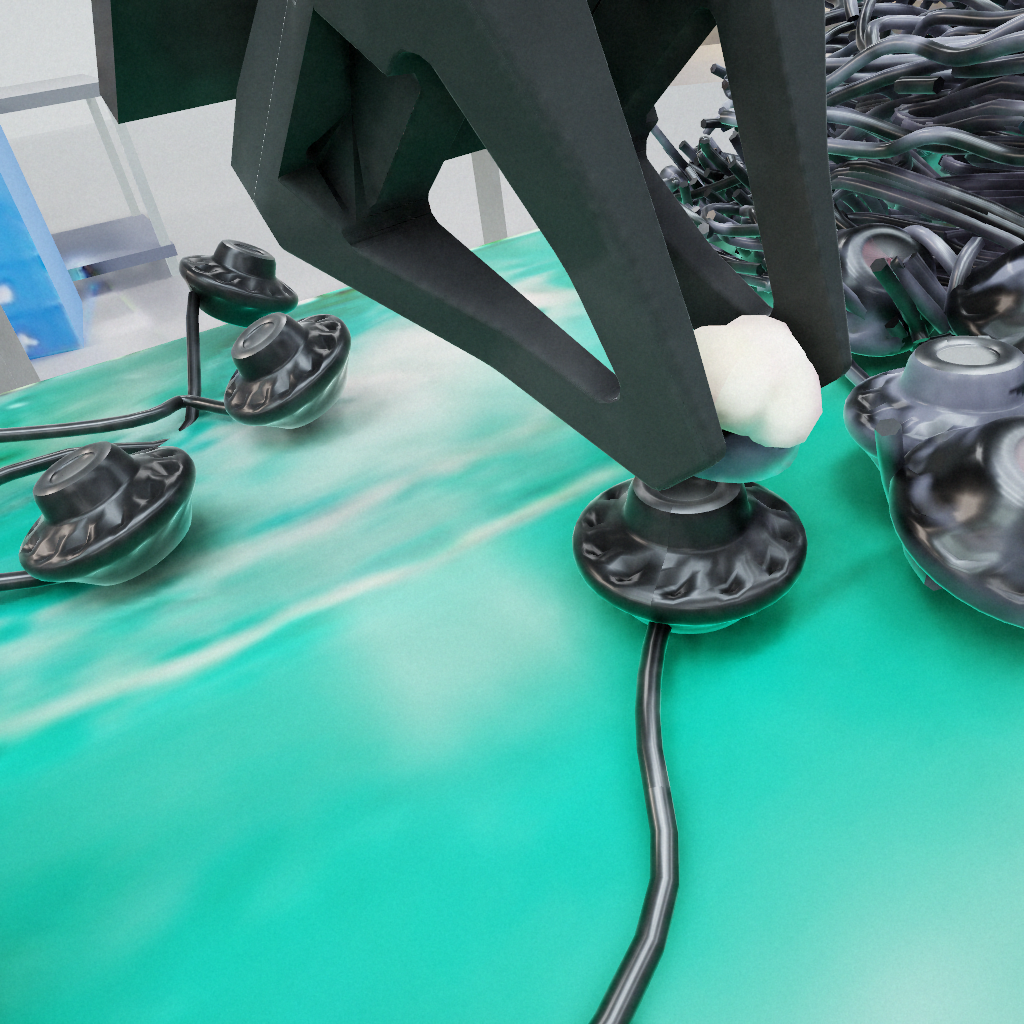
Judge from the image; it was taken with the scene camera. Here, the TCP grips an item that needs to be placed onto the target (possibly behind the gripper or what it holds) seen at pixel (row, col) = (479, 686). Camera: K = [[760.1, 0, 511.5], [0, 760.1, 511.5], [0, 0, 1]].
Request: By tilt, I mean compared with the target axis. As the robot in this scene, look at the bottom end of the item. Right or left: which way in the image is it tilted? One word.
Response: left
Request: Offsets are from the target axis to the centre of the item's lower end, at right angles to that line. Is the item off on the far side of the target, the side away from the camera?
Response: Yes
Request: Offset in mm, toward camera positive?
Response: -1 mm
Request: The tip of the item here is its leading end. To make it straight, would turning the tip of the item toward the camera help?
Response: Yes
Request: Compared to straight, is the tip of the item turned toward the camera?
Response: No
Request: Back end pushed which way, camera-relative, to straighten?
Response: Away from the camera.
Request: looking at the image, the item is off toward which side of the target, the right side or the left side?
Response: the right side
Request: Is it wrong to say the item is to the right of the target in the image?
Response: No
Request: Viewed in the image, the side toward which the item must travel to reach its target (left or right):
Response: Left
